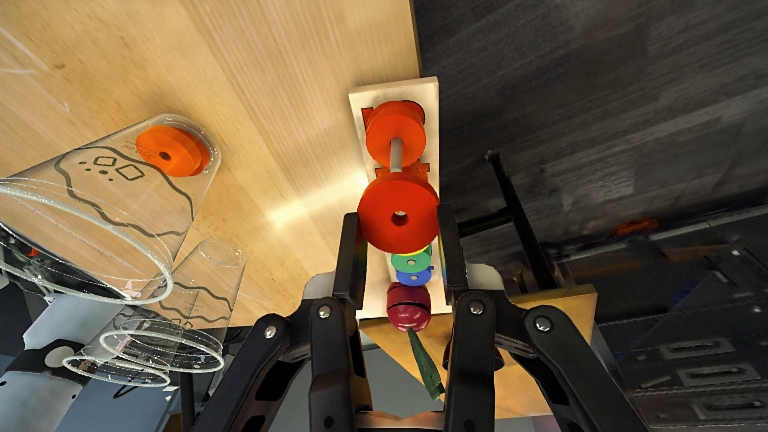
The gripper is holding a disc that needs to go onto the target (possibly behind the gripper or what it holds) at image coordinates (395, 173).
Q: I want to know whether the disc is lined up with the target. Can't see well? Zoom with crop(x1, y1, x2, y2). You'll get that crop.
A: crop(330, 150, 450, 270)
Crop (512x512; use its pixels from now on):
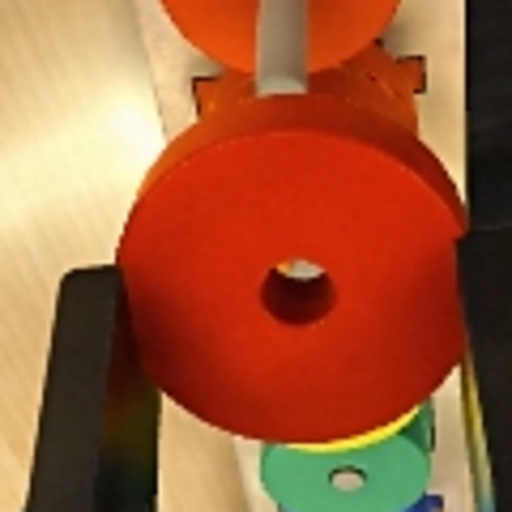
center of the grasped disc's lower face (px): [297, 252]
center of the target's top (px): [281, 99]
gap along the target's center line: 0.0278 m
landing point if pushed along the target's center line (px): [298, 99]
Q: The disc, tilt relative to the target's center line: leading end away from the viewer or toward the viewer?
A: away
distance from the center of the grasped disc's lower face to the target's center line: 0.0021 m
